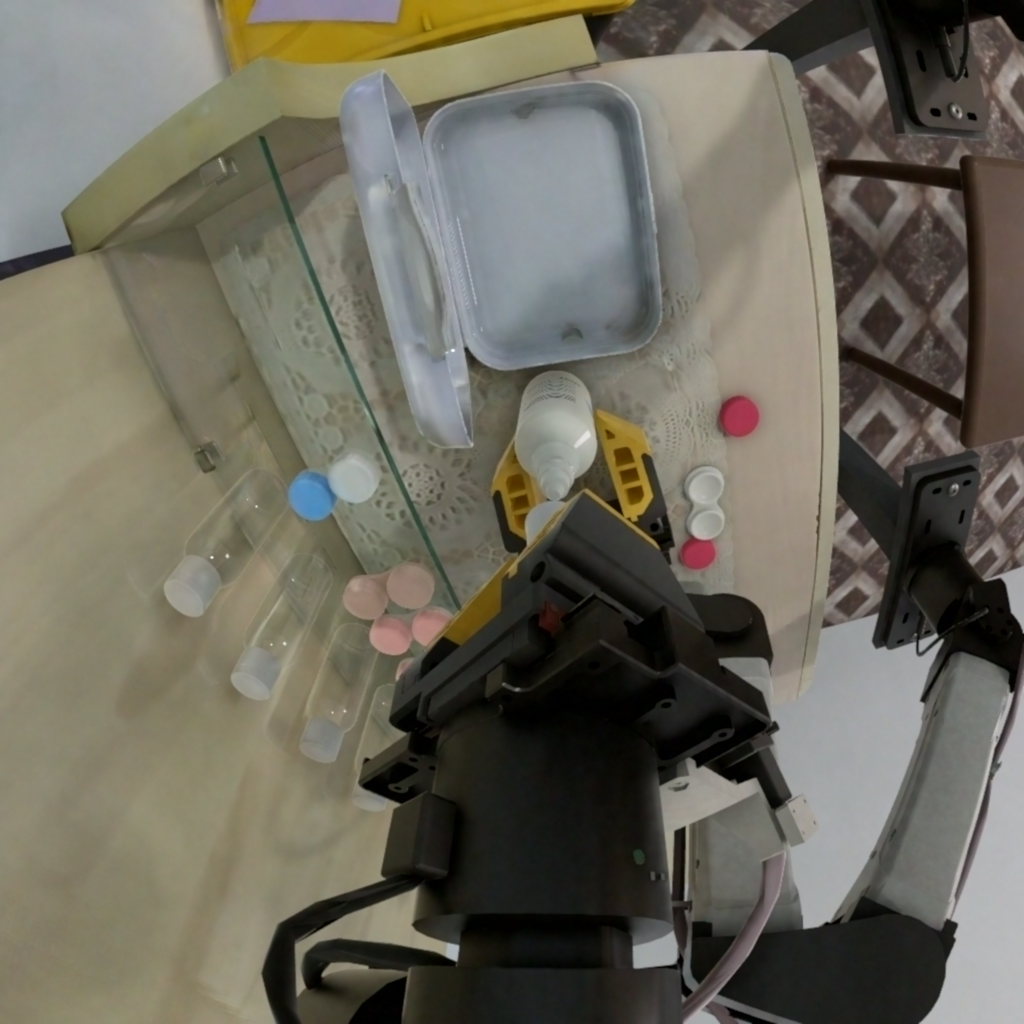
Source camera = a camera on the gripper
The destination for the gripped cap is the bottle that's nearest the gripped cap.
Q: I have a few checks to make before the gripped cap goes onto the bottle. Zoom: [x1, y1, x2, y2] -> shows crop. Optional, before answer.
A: [510, 470, 610, 570]
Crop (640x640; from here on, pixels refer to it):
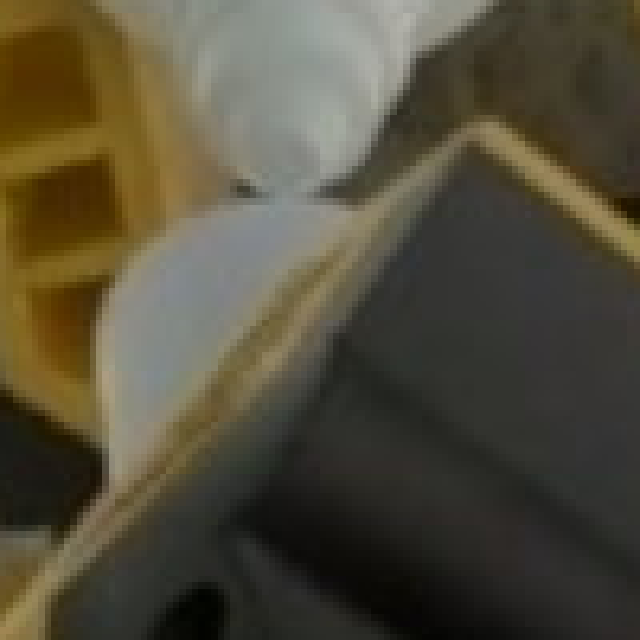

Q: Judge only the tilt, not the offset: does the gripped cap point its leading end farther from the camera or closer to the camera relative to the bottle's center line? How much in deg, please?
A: 0.4° closer

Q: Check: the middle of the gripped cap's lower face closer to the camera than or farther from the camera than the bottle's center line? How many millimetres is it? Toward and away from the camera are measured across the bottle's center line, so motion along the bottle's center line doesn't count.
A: 3 mm farther

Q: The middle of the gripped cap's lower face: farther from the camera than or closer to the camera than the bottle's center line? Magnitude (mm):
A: 3 mm farther
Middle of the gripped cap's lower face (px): (282, 349)
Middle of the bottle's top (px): (287, 164)
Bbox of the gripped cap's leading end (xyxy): [97, 192, 467, 496]
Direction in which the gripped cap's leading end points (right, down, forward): [0.05, -0.55, 0.83]
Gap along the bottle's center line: 19 mm
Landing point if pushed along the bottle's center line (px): (282, 194)
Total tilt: 0.8°
